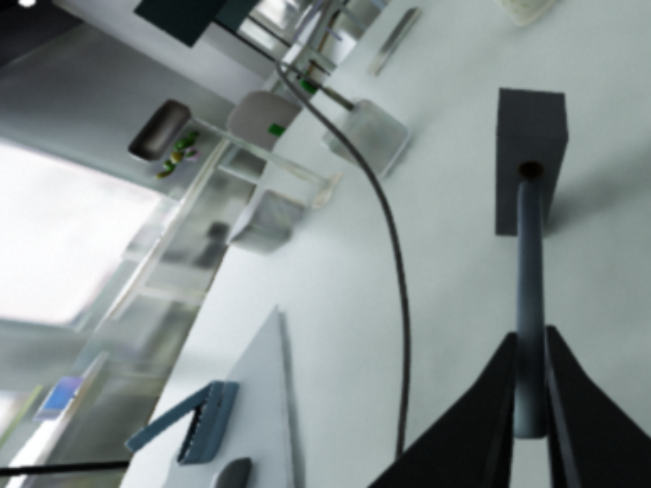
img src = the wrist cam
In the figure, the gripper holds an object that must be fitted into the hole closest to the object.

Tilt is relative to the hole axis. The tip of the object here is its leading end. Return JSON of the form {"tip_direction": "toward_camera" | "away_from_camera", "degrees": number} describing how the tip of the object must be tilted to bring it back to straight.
{"tip_direction": "toward_camera", "degrees": 3}
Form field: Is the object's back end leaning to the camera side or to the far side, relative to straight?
The back end leans 3° to the camera side.
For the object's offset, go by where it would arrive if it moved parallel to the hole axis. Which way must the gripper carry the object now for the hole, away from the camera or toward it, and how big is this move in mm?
Toward the camera, 8.5 mm.
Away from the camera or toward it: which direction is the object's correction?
Toward the camera.
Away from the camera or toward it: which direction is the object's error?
Away from the camera.
